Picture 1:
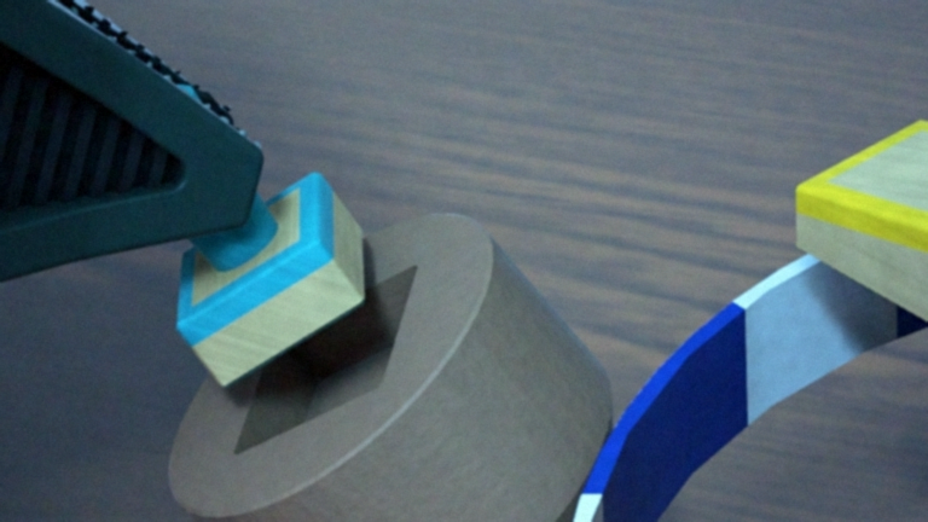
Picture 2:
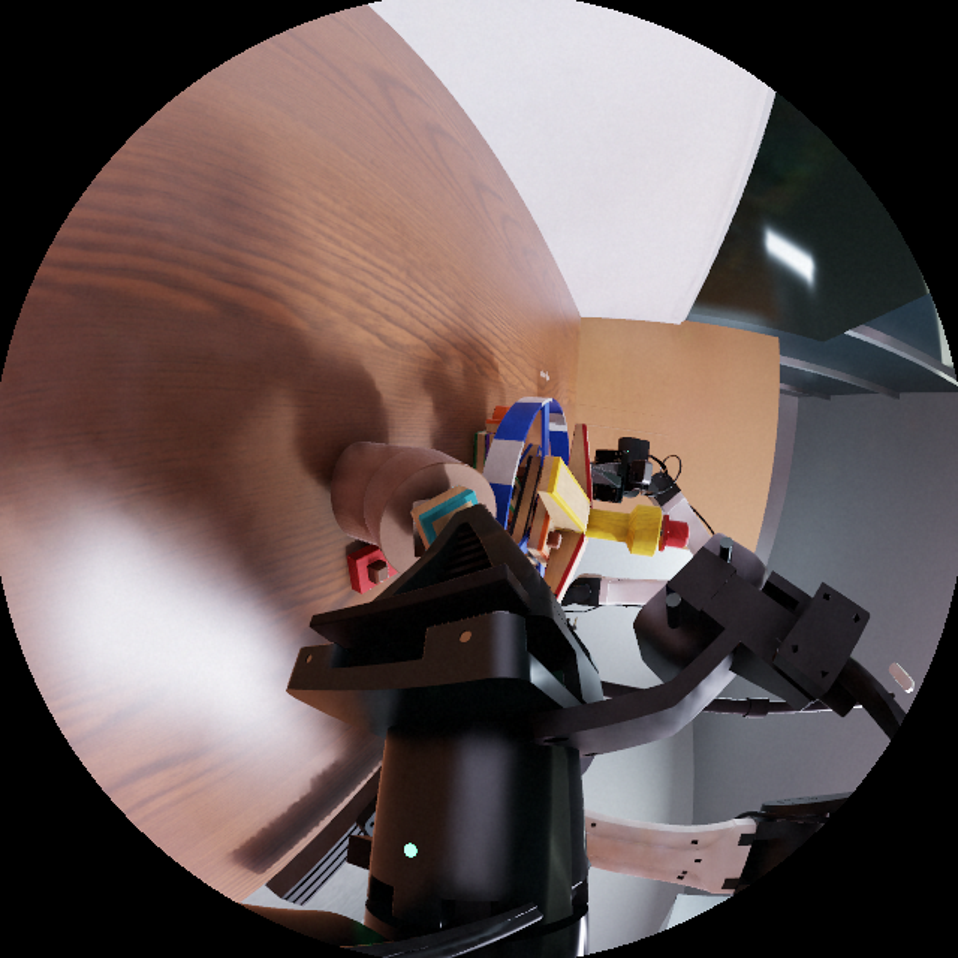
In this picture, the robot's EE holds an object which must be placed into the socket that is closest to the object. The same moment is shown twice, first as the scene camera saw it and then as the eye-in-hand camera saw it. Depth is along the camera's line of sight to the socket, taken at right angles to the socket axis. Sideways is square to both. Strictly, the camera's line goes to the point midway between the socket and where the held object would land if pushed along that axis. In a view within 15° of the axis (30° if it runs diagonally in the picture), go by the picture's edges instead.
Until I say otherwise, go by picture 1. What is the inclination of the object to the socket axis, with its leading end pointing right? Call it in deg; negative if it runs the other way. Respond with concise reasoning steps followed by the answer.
Leading end at [295, 310]
10 mm back along its center line: [264, 270]
If it were straight, that would be at [261, 273]
The difference has a component of 4.5 px right
At about 5.48 px/mm, that's 4.5 / 5.48 = 0.8 mm
Its back end leans asin(0.8 / 10) = 5° that way, so its leading end points left
So: -5

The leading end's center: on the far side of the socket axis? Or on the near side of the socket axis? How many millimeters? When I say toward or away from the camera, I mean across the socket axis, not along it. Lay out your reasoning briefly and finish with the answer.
Picture 1: leading end at [295, 310], socket at [326, 359]
Picture 2: leading end at [443, 521], socket at [442, 525]
Let g be the gap along the axis, d the offset away from picture 1's camera, and s the offset to the right in picture 1
s ≈ 1.8 mm
In picture 1 it looks 10.5 mm out along the axis: 0.91 g + 0.41 d = 10.5
In picture 2 it looks -1.0 mm out along the axis: 0.58 g - 0.81 d + 0.08 s = -1.0
Solving: g = 8.2 mm, d = 7.3 mm
So: 7.3 mm to the far side

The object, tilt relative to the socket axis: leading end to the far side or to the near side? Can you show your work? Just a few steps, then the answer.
If it were straight, the object would be seen about 67° from end-on
It's seen about 69° from end-on
Its back end leans 69 - 67 = 2° to the far side, so its leading end points to the near side
So: near side

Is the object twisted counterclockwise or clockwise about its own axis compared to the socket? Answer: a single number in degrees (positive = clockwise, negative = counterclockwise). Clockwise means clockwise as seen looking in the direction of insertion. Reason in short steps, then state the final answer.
Across its leading end, its midline runs from [224, 353] to [366, 266]
Matched to the socket, that would run from [229, 339] to [363, 280]
So it's rolled about 18° counterclockwise
So: -18
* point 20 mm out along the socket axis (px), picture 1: [258, 284]
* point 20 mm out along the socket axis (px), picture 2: [458, 540]
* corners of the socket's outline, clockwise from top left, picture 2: [412, 501], [469, 492], [467, 546], [414, 558]
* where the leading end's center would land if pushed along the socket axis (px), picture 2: [437, 515]
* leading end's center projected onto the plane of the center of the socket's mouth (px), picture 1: [322, 340]

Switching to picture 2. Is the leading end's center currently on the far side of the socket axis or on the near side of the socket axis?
near side

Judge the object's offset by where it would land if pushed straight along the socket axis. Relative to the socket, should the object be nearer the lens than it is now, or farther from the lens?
Farther
